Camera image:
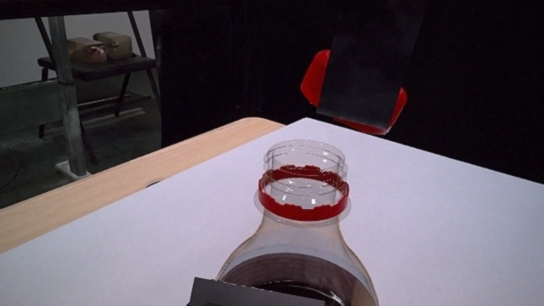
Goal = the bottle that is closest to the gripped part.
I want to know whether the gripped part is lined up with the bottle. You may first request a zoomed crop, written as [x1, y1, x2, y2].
[140, 10, 410, 280]
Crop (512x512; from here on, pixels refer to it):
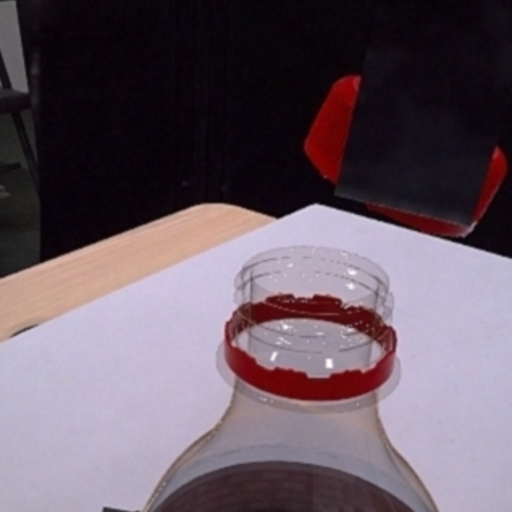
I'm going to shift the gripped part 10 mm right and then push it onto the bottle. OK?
No. That move goes the wrong way. Tilt the gripped part's top 21 degrees left, pivoting on its leading end. Move the gripped part 10 mm left. Then slide it straight on.
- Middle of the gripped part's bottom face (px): [387, 185]
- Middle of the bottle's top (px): [315, 273]
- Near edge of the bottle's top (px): [309, 306]
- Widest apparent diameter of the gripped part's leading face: 188 px
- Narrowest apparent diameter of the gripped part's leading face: 56 px
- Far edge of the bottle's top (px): [320, 245]
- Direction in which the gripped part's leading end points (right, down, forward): [-0.40, 0.80, 0.44]
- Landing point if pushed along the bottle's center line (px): [376, 280]
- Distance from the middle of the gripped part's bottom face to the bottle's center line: 10 mm
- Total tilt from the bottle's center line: 21 degrees
